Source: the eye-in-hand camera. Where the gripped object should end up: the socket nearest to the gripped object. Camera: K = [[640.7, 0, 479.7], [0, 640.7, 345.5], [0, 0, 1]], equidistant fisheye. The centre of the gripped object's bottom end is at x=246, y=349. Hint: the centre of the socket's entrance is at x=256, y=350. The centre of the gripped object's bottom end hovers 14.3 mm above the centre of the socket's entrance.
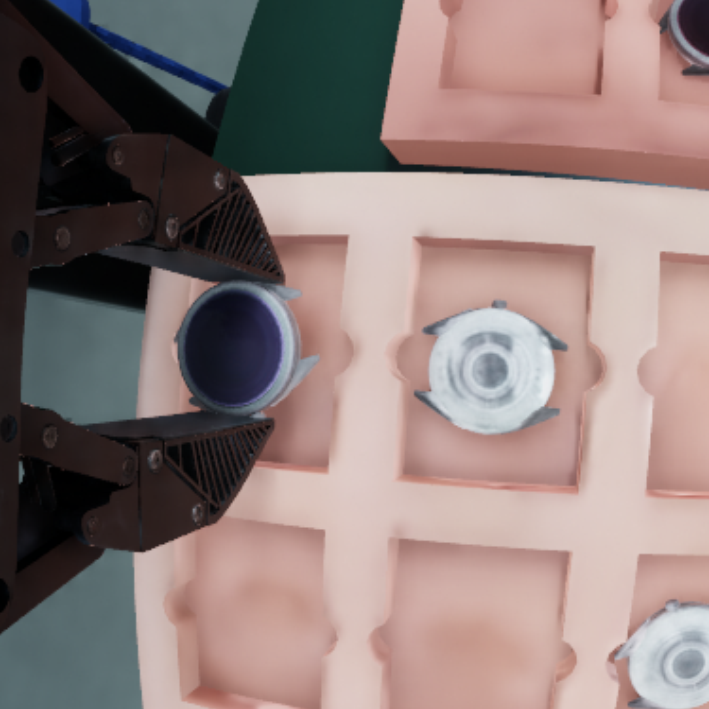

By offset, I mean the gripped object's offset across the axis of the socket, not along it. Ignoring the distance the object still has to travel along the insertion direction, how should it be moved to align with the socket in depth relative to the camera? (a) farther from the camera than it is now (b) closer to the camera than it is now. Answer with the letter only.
a
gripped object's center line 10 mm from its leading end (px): x=231, y=347
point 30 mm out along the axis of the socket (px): x=214, y=345
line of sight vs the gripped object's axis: 27°
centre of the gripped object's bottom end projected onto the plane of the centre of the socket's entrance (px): x=264, y=351
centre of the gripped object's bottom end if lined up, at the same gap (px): x=237, y=348
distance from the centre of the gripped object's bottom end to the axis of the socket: 3.1 mm
